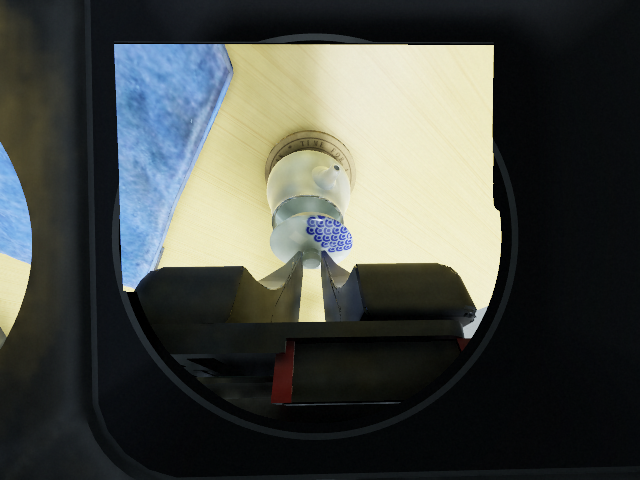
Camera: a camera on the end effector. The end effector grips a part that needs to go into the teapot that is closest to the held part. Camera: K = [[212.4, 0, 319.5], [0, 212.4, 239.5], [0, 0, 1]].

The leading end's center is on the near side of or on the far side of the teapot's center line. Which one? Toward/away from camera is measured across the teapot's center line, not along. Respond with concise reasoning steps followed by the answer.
Leading end at (311, 235), teapot at (308, 226)
Gap along the axis ≈ 15.4 mm
Pushed straight in, it lands at (311, 223)
Its miss has a component of 3.1 px to the near side
Scale that way ≈ 0.89 px/mm
Offset = 3.1 / 0.89 = 3.5 mm
So: near side

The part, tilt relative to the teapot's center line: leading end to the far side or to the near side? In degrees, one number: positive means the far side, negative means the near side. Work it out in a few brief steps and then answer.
If it were straight, the part would be seen about 43° from end-on
It's seen about 48° from end-on
Its tail end leans 48 - 43 = 5° to the far side, so its leading end points to the near side
So: -5

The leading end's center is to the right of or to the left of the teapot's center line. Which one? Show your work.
Leading end at (311, 235), teapot at (308, 226)
Gap along the axis ≈ 15.4 mm
Pushed straight in, it lands at (311, 223)
Its miss has a component of 3.7 px right
Scale that way ≈ 1.16 px/mm
Offset = 3.7 / 1.16 = 3.2 mm
So: right

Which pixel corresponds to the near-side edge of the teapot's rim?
(308, 197)

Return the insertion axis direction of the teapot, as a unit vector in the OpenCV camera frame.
[-0.02, -0.70, 0.72]

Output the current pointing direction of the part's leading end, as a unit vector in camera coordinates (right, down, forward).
[-0.01, -0.75, 0.66]

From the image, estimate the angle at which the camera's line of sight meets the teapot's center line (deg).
40°

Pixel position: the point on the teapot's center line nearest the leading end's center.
(307, 238)

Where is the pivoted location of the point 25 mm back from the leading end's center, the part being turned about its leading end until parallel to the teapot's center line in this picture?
(311, 258)

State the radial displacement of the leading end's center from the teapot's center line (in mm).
4.7 mm
